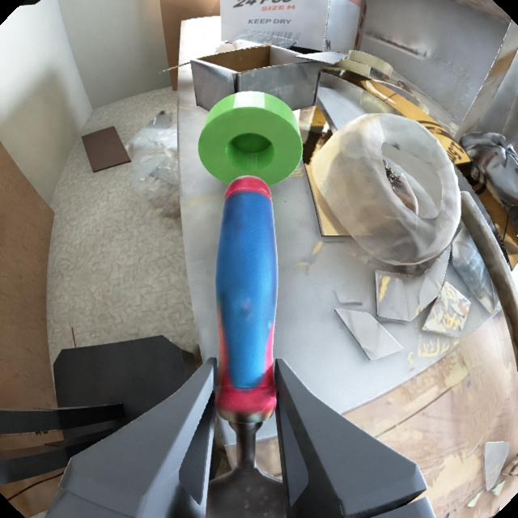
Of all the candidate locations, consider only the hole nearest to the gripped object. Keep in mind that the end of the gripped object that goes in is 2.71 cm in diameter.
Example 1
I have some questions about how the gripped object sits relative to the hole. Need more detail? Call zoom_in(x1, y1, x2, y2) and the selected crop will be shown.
zoom_in(160, 100, 440, 380)
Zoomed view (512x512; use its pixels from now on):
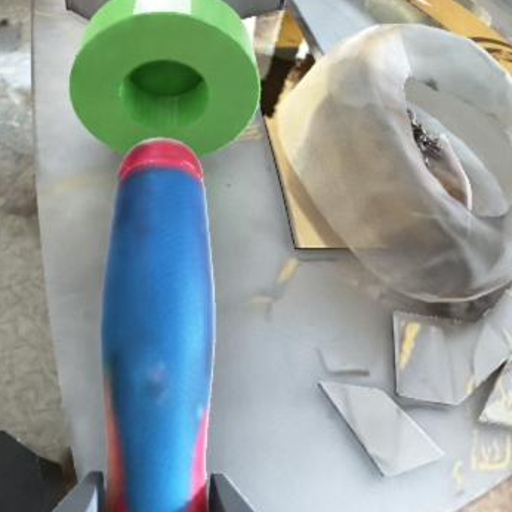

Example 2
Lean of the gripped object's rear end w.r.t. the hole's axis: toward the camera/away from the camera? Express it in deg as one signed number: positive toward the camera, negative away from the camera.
-3.8

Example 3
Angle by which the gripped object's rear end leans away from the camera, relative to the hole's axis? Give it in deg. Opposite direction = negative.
3.8

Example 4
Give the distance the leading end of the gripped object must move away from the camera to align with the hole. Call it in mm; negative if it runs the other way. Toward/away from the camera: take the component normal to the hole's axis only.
-2

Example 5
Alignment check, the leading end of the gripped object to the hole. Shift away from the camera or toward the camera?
toward

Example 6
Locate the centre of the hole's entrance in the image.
(164, 96)

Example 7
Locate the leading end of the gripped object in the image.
(161, 158)

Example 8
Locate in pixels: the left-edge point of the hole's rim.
(119, 95)

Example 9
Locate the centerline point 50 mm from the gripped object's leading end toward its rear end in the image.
(157, 306)

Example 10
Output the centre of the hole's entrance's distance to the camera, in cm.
16.2 cm

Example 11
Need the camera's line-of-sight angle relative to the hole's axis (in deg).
37.4°

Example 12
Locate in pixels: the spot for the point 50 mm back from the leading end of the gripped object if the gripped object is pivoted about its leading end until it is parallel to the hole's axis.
(154, 301)

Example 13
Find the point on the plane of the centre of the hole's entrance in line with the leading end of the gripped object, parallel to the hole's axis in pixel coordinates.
(164, 100)
